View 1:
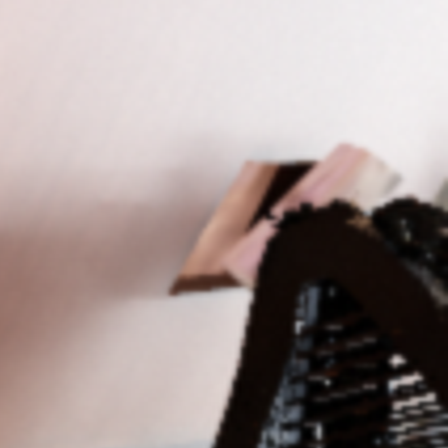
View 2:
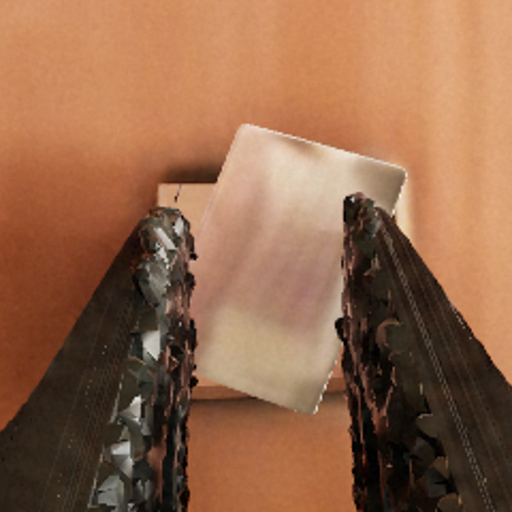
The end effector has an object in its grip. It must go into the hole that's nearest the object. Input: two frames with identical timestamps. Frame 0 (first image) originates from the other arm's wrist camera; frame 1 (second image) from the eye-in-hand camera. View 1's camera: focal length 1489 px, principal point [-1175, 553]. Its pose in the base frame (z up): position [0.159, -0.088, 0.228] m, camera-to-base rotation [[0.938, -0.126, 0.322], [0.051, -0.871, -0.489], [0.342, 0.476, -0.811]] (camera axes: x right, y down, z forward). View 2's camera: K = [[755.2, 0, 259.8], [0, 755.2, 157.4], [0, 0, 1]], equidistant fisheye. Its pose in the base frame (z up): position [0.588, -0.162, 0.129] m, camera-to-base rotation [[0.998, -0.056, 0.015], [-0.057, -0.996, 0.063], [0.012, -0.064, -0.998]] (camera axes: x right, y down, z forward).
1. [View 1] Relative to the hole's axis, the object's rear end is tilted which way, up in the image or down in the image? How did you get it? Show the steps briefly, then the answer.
Leading end at [295, 215]
10 mm back along its center line: [343, 234]
If it were straight, that would be at [347, 228]
The difference has a component of 6.8 px down in the image
At about 5.28 px/mm, that's 6.8 / 5.28 = 1.3 mm
Its rear end leans asin(1.3 / 10) = 7° that way, so its leading end points up in the image
Final answer: down

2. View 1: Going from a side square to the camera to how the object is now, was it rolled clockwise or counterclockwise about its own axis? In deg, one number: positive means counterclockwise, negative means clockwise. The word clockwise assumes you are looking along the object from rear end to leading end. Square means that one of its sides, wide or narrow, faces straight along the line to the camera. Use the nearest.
-9

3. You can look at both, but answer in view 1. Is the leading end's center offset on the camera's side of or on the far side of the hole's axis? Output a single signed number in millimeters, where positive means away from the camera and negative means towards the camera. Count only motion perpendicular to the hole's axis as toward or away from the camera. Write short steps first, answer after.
Leading end at [295, 215], hole at [252, 226]
Gap along the axis ≈ 6.8 mm
Pushed straight in, it lands at [262, 207]
Its miss has a component of 2.2 px towards the camera
Scale that way ≈ 2.31 px/mm
Offset = 2.2 / 2.31 = 1.0 mm
Final answer: -1.0

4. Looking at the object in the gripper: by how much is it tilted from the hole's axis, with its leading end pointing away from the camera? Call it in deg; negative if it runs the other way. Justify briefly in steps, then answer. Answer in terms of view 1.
Leading end at [295, 215]
10 mm back along its center line: [343, 234]
If it were straight, that would be at [347, 228]
The difference has a component of 0.0 px away from the camera
At about 2.3 px/mm, that's 0.0 / 2.3 = 0.0 mm
Its rear end leans asin(0.0 / 10) = 0° that way
Final answer: 0
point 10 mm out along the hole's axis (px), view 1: [301, 239]
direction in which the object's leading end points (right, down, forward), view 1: [-0.31, -0.58, 0.75]
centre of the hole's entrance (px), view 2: [275, 288]
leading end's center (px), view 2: [275, 259]
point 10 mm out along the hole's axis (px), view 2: [278, 297]
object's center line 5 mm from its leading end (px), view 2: [275, 267]
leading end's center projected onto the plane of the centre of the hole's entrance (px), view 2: [273, 256]
